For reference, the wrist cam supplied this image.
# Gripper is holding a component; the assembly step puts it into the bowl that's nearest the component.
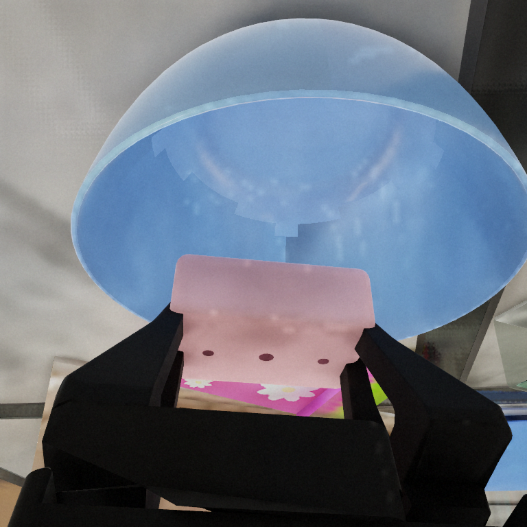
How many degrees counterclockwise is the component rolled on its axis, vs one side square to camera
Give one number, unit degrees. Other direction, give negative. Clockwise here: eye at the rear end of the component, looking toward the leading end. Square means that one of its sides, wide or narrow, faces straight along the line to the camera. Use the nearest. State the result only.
-7
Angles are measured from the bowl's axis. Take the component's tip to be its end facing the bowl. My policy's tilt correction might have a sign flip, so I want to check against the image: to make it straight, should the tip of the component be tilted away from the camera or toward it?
The tip should be tilted toward the camera.
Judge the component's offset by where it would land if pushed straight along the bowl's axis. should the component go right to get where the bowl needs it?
yes
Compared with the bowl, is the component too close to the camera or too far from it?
Too far
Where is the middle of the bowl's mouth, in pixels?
(299, 266)
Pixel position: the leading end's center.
(267, 295)
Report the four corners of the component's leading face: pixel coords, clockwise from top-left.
(180, 250), (367, 266), (338, 333), (179, 321)
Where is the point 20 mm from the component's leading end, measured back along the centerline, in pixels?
(266, 345)
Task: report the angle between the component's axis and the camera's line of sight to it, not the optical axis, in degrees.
55 degrees
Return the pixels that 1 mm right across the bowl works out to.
3.0
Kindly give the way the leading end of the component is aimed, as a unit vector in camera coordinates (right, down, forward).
[0.01, -0.79, 0.62]
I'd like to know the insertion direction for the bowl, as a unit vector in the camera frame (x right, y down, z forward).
[0.02, -0.85, 0.53]
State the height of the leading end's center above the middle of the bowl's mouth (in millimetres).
3.7 mm
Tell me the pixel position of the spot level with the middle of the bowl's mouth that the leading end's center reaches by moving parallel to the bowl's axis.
(267, 286)
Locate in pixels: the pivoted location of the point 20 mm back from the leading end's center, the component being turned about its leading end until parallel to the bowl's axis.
(266, 348)
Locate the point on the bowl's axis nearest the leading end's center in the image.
(299, 275)
